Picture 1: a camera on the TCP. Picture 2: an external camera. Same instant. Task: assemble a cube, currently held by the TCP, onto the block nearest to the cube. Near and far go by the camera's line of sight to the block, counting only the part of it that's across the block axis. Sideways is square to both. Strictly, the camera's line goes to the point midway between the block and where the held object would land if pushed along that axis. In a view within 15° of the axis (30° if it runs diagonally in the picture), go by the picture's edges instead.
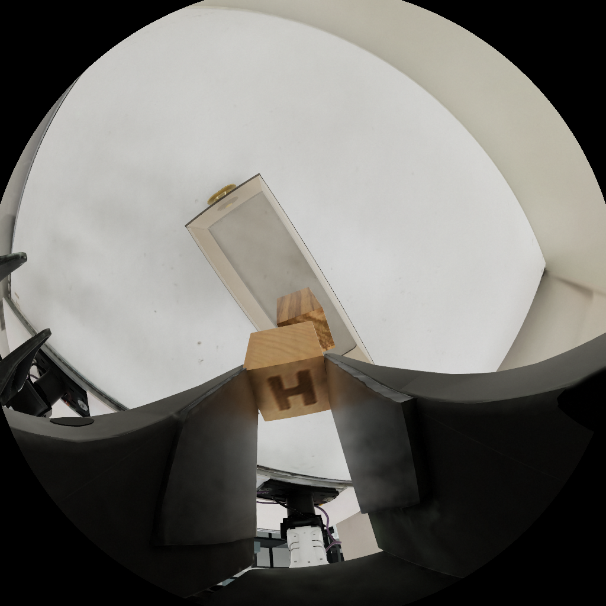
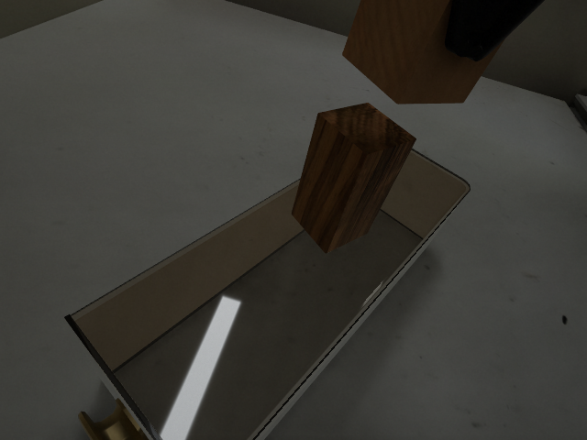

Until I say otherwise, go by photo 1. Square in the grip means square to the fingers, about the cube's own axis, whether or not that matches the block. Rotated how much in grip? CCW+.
+6°
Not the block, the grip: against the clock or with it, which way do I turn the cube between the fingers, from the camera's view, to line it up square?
with
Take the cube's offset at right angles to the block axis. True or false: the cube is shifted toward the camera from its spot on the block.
True
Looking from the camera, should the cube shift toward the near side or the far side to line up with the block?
Far side
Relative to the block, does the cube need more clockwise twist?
No.
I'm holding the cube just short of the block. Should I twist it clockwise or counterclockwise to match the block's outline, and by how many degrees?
Counterclockwise, 8 degrees.
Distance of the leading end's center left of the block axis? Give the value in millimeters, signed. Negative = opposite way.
12.5
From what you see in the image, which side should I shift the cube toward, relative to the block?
The right
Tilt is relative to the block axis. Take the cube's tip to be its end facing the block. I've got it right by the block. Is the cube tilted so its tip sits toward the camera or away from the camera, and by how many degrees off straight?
Tip toward the camera, 4°
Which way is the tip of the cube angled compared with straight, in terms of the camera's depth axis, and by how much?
Toward the camera, 4°
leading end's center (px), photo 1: [287, 352]
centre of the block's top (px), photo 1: [307, 336]
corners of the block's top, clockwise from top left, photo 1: [276, 323], [322, 306], [336, 347], [293, 363]
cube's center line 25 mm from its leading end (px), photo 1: [290, 385]
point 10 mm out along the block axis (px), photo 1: [309, 343]
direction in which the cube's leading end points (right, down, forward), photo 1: [-0.11, -0.34, 0.93]
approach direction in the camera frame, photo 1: [-0.11, -0.28, 0.95]
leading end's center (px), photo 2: [401, 79]
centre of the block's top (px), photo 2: [367, 125]
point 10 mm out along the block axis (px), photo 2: [376, 102]
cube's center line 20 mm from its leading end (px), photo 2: [435, 10]
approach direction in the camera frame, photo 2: [-0.19, 0.67, 0.71]
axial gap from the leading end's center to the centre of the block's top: 25.5 mm
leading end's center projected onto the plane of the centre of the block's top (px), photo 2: [373, 145]
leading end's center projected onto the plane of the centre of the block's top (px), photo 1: [285, 331]
